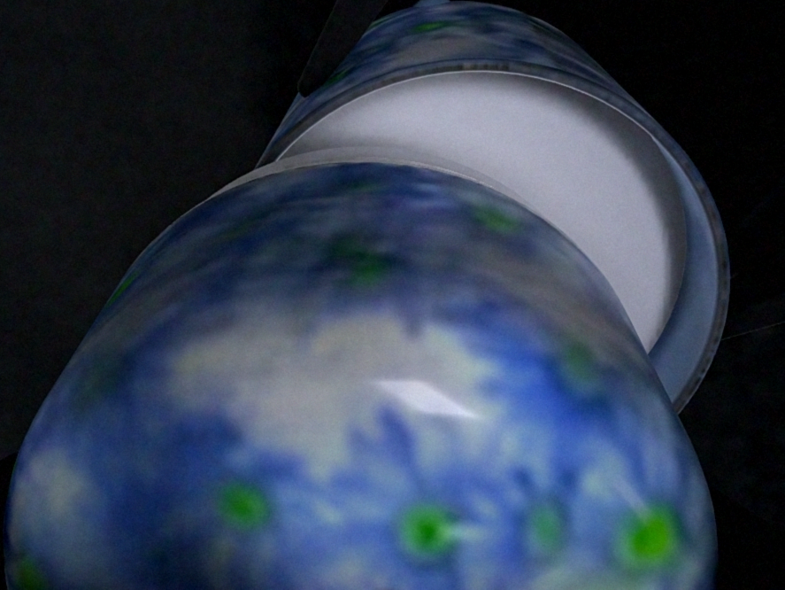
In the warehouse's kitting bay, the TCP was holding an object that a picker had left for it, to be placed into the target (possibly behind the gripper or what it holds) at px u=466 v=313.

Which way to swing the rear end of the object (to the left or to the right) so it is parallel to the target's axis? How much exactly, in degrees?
1° left
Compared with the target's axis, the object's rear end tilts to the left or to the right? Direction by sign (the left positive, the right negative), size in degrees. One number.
-1
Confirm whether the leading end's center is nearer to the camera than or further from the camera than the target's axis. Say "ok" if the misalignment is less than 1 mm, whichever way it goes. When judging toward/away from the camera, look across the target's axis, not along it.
Further
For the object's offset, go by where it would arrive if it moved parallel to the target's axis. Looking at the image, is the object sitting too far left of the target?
Yes
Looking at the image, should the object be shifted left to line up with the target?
No
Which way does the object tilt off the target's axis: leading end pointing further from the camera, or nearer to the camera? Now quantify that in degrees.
1° nearer
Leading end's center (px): [366, 365]
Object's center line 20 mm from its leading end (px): [362, 438]
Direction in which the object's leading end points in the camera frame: [0.05, -0.44, 0.90]
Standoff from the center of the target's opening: 2.5 mm
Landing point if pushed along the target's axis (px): [367, 357]
